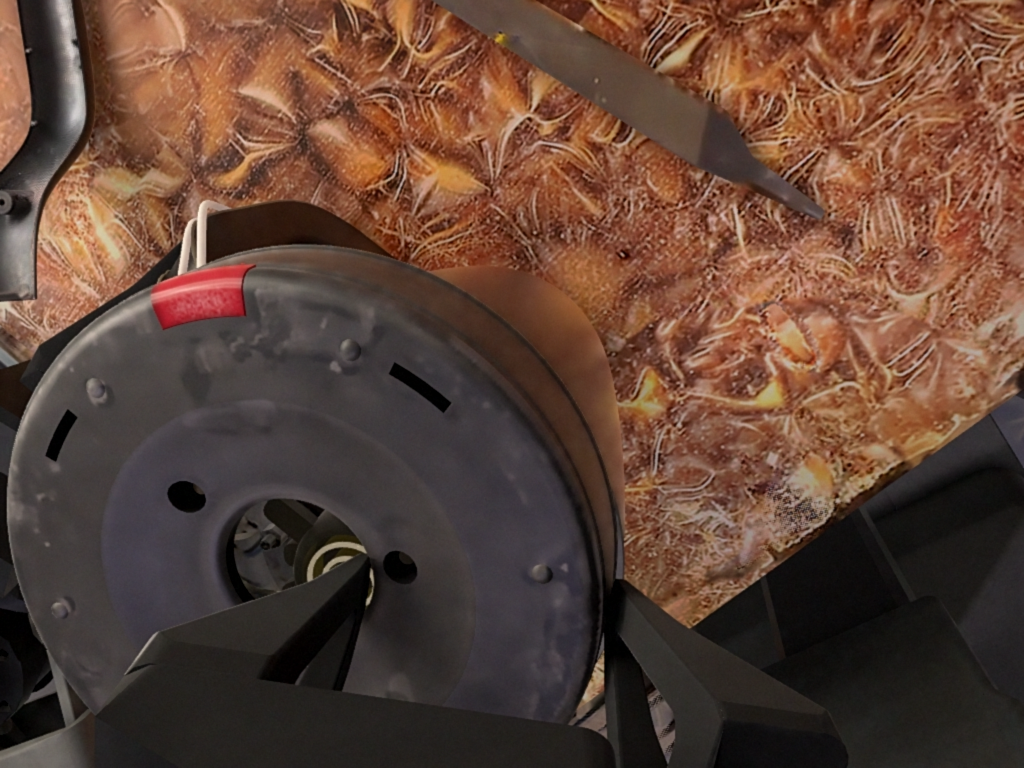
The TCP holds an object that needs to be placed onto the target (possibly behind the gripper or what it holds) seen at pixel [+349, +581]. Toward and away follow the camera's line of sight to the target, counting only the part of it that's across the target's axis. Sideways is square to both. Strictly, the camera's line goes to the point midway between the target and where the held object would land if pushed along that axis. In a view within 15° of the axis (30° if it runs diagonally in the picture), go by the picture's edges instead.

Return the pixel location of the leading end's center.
(332, 530)

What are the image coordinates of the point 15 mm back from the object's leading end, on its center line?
(308, 558)

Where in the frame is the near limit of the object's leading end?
(497, 313)

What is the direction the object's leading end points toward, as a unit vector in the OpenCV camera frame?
[0.17, -0.28, 0.94]

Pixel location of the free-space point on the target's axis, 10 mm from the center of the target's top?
(335, 601)

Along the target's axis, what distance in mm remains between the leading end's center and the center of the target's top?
3.3 mm

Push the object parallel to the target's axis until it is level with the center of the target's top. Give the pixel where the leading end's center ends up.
(336, 525)

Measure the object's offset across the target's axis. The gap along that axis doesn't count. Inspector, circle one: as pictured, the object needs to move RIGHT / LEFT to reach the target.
Right

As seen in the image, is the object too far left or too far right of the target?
Too far left

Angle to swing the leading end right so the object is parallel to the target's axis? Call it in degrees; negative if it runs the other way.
0.1

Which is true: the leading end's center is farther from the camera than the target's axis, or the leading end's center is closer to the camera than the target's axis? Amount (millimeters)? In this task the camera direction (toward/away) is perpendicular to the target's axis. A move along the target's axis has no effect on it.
12.3 mm closer

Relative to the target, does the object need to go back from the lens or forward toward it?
Back from the lens, 12.3 mm.

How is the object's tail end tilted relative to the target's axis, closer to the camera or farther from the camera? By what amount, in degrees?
0.4° closer
